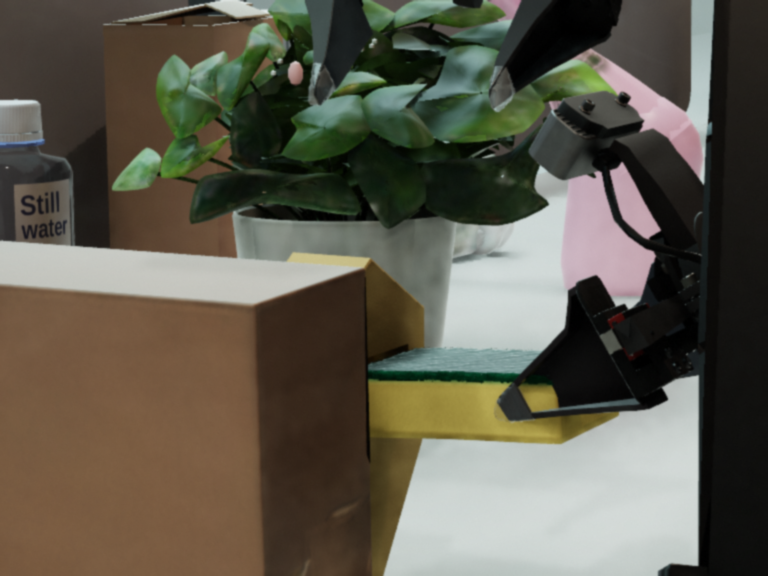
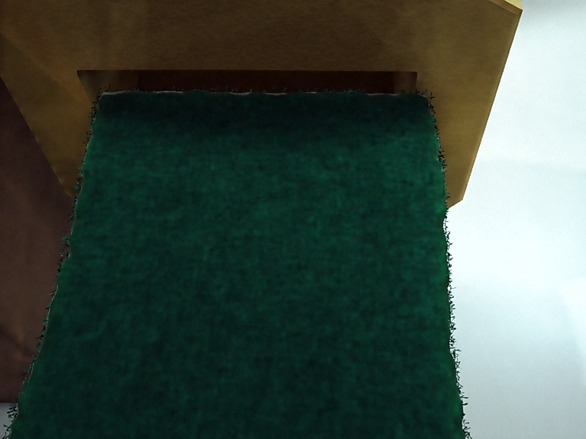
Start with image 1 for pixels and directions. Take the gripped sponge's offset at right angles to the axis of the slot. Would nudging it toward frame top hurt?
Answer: Yes

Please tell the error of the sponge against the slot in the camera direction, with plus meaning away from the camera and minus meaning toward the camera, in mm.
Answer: +4 mm

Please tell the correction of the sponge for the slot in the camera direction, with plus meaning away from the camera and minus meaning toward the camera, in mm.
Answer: -4 mm

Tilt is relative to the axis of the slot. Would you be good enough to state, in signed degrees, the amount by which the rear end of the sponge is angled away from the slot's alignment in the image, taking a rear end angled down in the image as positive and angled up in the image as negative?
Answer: -4°
